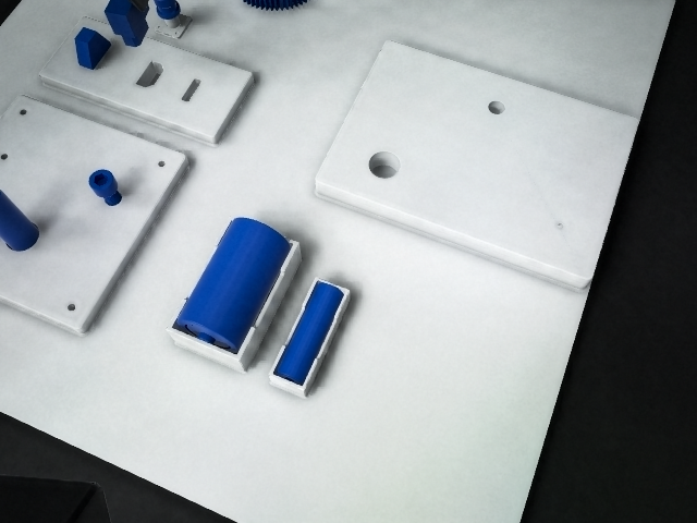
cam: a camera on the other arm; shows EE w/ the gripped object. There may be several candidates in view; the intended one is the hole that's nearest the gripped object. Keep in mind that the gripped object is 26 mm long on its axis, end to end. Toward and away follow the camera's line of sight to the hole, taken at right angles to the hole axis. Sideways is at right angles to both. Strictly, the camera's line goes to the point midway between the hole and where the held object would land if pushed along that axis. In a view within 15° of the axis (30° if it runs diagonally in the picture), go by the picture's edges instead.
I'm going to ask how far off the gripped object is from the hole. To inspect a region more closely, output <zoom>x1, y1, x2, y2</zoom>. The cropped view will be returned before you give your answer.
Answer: <zoom>80, 0, 210, 130</zoom>
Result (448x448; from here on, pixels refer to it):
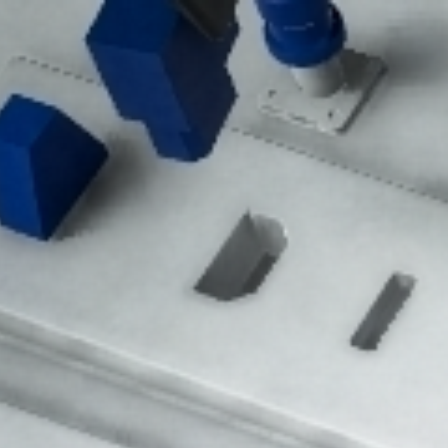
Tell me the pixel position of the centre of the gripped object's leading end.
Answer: (200, 120)
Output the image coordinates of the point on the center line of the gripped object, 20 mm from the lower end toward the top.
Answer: (161, 26)
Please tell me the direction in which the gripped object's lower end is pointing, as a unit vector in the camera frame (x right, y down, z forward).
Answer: [0.01, 0.40, 0.91]
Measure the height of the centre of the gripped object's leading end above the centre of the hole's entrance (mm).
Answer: 29.7 mm
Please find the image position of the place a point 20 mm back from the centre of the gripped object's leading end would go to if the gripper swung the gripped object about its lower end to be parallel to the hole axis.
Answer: (161, 24)
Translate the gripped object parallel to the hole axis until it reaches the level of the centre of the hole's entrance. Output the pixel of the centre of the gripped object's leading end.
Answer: (252, 247)
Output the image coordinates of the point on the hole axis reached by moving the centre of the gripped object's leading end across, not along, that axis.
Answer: (193, 132)
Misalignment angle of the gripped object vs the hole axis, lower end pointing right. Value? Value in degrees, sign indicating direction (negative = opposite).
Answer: 0.3
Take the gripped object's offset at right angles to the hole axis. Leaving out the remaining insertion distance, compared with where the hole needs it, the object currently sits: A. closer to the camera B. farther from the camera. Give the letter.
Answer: B
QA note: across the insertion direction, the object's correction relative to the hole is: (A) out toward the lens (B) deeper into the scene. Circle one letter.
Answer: A
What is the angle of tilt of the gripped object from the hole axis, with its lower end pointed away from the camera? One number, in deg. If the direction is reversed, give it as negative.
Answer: 0.7
